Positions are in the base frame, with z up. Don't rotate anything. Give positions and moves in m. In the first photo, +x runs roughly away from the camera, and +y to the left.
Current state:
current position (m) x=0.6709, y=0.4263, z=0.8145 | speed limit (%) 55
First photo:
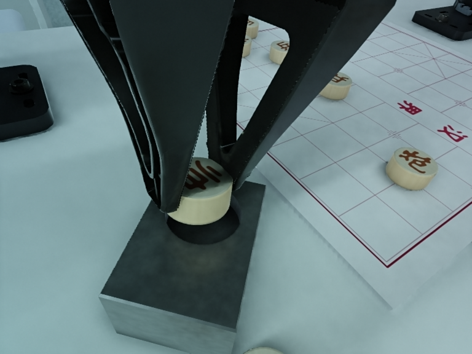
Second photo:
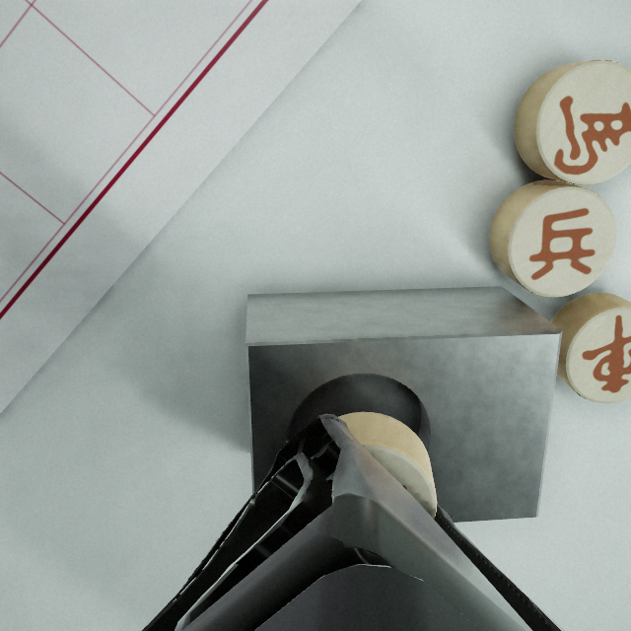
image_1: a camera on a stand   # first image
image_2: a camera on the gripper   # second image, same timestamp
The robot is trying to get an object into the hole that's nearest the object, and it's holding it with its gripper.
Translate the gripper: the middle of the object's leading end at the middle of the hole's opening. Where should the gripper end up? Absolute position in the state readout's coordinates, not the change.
x=0.6704, y=0.4234, z=0.8094
